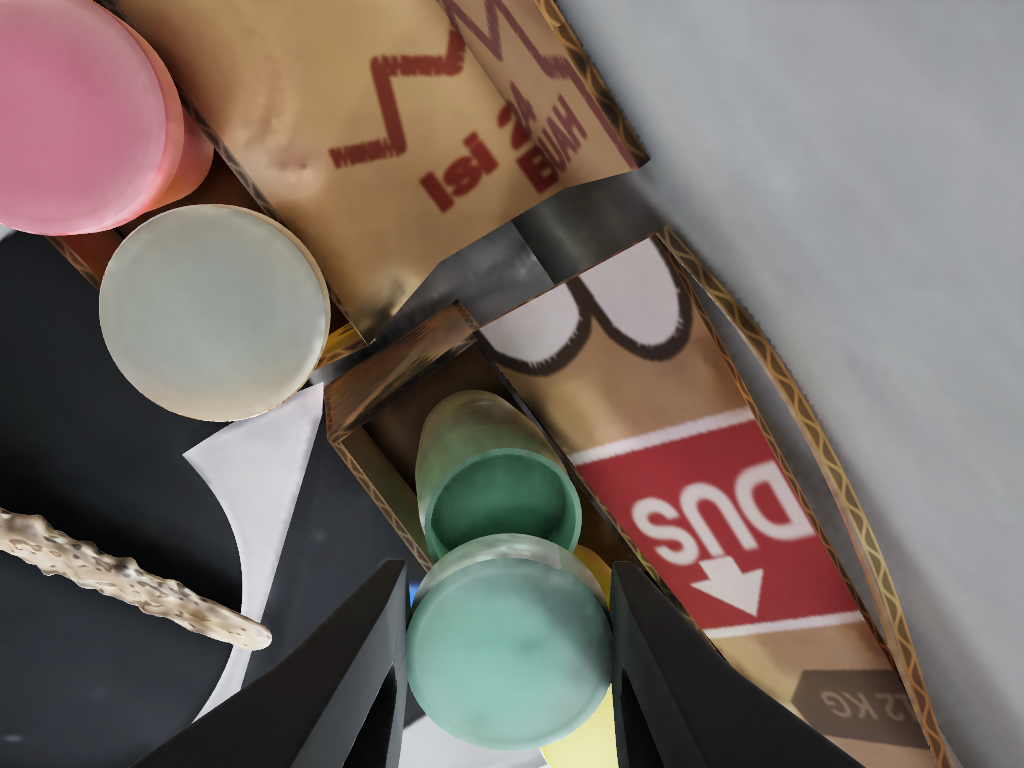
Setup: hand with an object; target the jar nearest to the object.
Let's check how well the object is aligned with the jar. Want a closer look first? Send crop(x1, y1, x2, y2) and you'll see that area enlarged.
crop(290, 218, 840, 768)
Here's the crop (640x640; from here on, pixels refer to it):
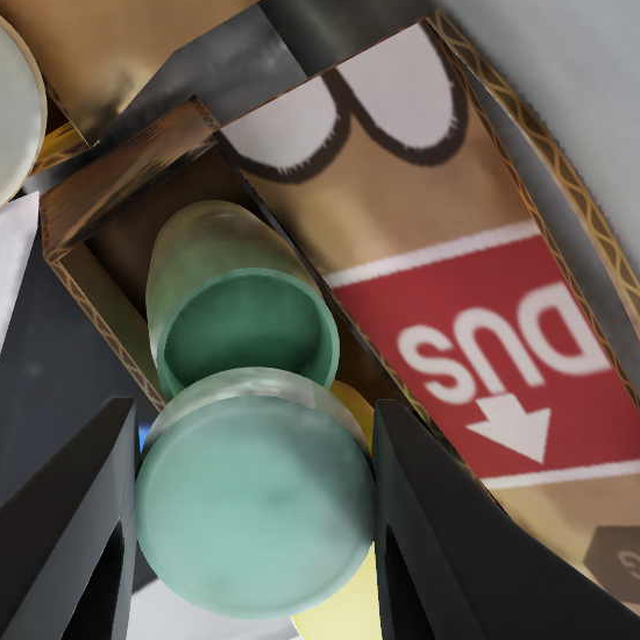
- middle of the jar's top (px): (249, 356)
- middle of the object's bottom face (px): (255, 476)
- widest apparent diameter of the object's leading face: 232 px
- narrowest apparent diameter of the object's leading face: 213 px
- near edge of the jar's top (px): (221, 272)
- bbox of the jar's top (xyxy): [156, 267, 339, 440]
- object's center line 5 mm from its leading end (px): (255, 495)
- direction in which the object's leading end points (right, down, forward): [0.00, -0.19, 0.98]
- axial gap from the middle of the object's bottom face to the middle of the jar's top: 7.3 mm
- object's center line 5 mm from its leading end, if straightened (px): (261, 496)
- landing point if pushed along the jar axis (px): (247, 449)

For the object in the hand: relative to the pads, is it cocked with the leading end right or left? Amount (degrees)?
0°

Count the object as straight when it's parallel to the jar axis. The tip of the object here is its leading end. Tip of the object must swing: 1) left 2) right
1

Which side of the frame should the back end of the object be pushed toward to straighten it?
Right

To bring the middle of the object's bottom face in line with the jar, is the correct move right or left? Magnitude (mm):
right, 4.3 mm

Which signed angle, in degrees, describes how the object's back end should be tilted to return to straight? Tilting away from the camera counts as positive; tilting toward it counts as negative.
+5°

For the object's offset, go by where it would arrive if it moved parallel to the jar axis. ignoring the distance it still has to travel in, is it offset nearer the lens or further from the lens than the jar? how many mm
further from the lens, 13.1 mm
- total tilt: 10°
